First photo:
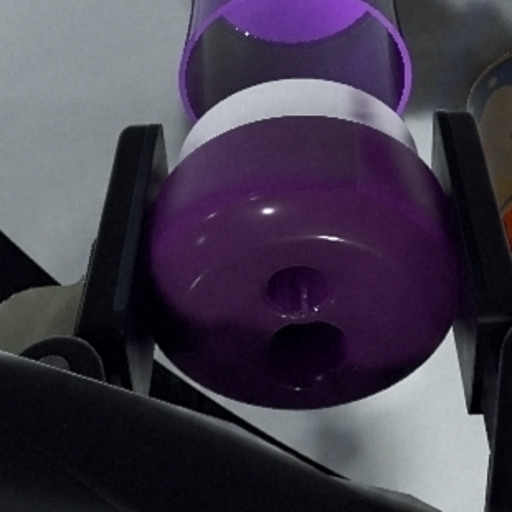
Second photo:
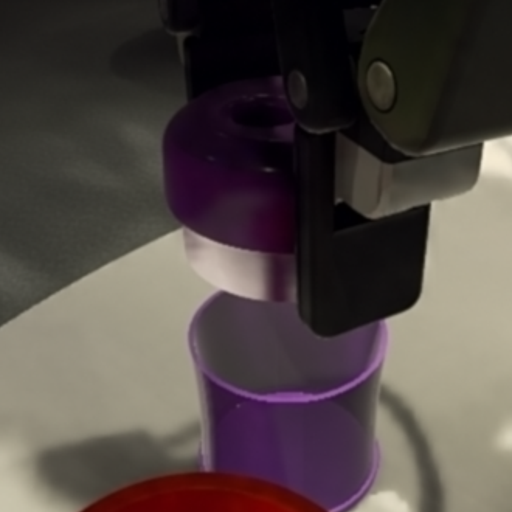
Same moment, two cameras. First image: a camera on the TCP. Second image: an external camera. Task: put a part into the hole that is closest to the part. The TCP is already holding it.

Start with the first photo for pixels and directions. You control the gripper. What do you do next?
It's lined up and straight, so slide it straight in.

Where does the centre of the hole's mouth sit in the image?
(295, 82)

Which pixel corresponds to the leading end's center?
(299, 176)

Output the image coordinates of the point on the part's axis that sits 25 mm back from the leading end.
(302, 307)

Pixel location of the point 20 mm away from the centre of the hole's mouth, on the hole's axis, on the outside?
(297, 160)

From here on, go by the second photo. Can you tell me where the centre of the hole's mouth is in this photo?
(287, 330)

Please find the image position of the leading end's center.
(286, 241)

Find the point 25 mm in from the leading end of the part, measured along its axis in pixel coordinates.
(289, 122)

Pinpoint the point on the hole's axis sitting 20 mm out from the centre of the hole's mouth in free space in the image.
(287, 253)

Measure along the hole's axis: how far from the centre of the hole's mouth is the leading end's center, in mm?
23.1 mm

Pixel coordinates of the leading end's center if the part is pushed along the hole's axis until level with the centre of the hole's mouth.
(286, 331)

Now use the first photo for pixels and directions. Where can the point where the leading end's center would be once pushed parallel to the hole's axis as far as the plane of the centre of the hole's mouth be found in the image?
(296, 84)
